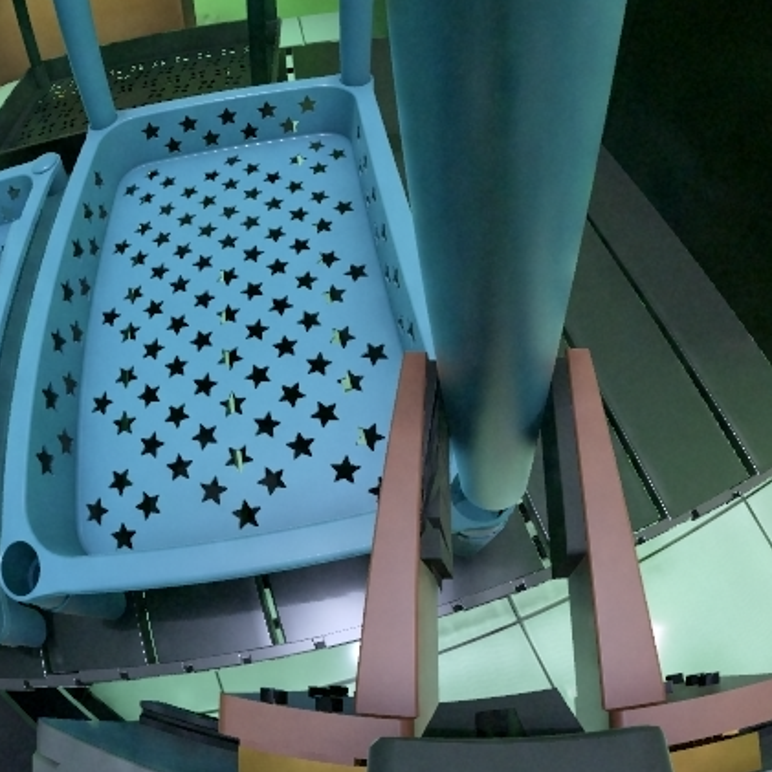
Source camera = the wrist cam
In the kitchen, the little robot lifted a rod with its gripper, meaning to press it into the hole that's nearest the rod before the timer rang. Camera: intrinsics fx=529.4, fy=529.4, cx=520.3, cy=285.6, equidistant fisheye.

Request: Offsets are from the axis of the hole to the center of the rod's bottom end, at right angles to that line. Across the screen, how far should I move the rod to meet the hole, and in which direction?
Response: 2.2 mm to the left
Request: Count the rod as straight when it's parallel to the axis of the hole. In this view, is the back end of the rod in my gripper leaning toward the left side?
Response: Yes
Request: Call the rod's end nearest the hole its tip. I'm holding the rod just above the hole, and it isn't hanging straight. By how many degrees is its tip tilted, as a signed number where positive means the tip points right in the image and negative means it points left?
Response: 7°
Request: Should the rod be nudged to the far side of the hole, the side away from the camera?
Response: Yes
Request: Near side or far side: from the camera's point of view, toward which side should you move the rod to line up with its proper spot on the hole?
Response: Far side
